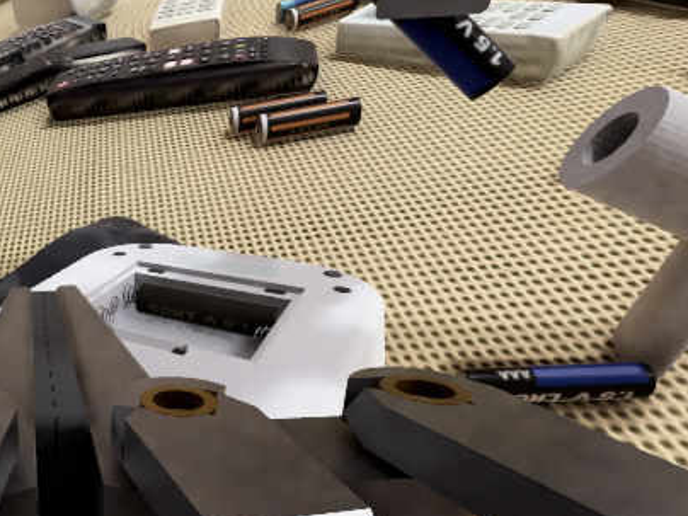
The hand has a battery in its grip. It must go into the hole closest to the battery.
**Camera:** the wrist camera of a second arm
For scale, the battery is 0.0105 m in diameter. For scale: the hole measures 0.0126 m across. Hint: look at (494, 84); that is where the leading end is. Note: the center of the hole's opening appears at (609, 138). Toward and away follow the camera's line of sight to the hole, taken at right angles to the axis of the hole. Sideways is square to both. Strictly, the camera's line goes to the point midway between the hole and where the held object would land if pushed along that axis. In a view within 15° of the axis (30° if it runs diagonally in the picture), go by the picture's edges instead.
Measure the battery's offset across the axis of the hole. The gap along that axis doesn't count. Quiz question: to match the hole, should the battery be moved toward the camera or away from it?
Toward it
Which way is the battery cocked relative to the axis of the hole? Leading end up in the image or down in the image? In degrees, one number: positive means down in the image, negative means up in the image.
17
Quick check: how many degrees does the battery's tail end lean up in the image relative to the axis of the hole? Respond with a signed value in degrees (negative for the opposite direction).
17
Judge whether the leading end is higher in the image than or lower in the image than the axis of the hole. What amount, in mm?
1.0 mm higher
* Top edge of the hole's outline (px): (635, 112)
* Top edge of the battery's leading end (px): (517, 64)
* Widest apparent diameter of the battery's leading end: 60 px
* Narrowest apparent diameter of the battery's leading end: 9 px
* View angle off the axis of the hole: 63 degrees
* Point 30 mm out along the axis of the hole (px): (491, 88)
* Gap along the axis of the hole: 29.5 mm
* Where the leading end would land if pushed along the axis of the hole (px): (609, 132)
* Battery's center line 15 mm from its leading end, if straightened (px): (437, 59)
